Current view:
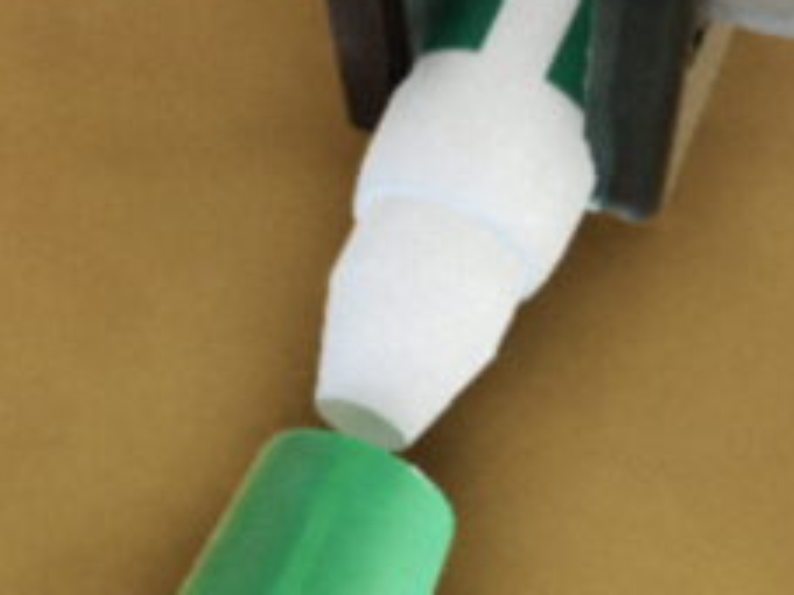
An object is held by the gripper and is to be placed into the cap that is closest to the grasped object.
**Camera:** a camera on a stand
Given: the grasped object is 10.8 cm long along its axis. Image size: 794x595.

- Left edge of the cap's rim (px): (273, 449)
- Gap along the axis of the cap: 5.1 mm
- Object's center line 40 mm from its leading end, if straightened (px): (535, 46)

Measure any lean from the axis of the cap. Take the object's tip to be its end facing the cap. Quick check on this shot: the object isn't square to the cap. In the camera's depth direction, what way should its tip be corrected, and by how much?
Toward the camera, 8°

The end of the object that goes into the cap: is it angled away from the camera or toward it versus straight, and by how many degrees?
Away from the camera, 8°
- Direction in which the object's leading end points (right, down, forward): [-0.40, 0.90, -0.18]
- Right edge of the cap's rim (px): (443, 529)
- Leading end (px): (361, 424)
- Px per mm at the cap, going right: 12.8
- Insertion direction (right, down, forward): [-0.37, 0.87, -0.32]
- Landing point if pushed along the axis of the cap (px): (337, 477)

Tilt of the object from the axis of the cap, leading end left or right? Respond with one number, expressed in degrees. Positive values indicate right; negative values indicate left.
0
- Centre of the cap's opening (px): (359, 489)
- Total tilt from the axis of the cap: 8°
